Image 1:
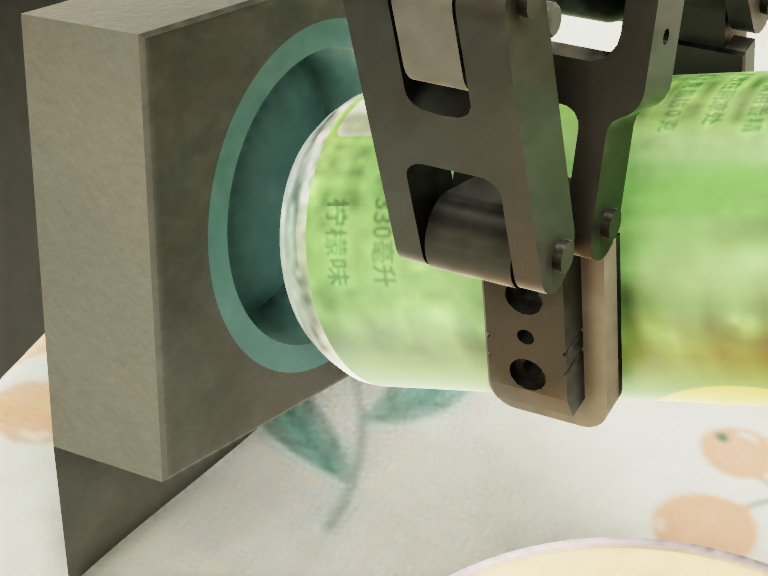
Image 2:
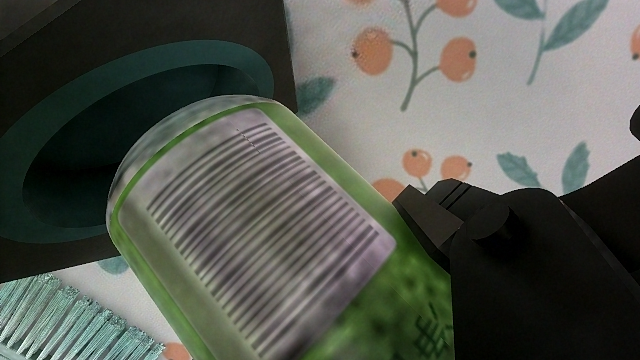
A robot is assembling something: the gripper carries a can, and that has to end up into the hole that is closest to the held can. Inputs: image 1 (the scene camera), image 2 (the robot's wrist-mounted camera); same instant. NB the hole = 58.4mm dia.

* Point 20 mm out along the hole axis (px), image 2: (220, 210)
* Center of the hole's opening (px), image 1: (322, 197)
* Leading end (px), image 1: (352, 237)
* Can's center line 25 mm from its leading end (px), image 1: (462, 237)
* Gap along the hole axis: 4.6 mm
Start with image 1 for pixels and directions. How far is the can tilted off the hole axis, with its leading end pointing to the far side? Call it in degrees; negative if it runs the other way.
2
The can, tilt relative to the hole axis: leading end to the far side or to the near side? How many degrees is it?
2° to the far side
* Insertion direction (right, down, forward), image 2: [-0.66, -0.75, 0.07]
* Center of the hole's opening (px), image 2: (173, 153)
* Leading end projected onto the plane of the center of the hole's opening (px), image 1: (333, 233)
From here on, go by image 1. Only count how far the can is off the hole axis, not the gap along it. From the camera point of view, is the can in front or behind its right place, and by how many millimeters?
Behind, 6.3 mm
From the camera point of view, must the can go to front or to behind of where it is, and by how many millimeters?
To front, 6.3 mm
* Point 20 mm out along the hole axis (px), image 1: (408, 216)
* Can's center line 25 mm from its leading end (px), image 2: (259, 224)
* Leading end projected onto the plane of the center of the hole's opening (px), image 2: (196, 152)
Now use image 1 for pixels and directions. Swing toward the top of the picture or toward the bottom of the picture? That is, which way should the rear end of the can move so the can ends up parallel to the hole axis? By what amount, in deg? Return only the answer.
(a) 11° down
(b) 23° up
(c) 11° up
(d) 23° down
a
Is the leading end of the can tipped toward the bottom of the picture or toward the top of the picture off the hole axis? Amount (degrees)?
11° down
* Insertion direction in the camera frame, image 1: [-0.82, -0.20, 0.54]
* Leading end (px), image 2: (206, 163)
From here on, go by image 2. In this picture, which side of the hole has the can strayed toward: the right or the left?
It has strayed toward the right.
